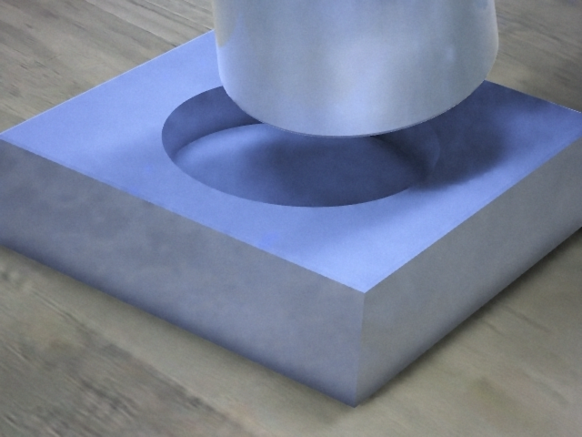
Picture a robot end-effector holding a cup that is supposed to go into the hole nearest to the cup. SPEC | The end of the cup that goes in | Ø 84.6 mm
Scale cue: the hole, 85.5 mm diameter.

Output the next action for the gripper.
Swing the cup's top 9° to the right and 11° away from the viewer, pivoting on its lower end. Move the cup 15.4 mm to the left and 3.8 mm toward the viewer. Then push it straight in.
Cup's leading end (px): x=358, y=52
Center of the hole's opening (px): x=300, y=138
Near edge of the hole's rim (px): x=294, y=206
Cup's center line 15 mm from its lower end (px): x=353, y=11
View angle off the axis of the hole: 63°
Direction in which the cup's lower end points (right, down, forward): [0.12, 0.76, 0.64]
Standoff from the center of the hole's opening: 28.1 mm
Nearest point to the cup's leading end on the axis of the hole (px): x=306, y=54
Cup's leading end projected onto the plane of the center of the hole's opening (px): x=351, y=136
